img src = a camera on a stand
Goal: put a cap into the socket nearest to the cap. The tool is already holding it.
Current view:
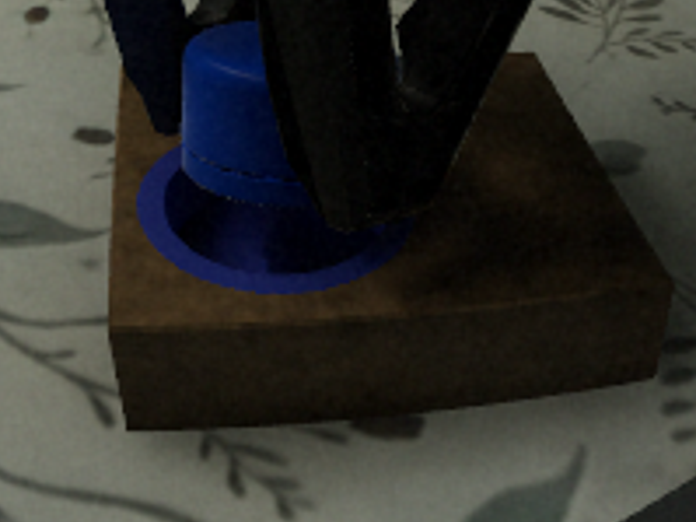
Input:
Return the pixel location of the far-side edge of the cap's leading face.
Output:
(289, 129)
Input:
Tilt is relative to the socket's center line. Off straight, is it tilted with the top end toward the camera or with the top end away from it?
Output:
Top away
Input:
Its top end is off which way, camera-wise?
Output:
Away from the camera.
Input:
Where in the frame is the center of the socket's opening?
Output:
(276, 200)
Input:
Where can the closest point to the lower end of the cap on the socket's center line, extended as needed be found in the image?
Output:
(275, 164)
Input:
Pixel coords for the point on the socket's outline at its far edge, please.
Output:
(275, 137)
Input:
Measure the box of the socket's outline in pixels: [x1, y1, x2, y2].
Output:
[163, 137, 389, 274]
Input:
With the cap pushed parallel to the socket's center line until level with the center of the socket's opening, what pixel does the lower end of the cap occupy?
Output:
(291, 202)
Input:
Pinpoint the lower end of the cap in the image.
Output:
(291, 165)
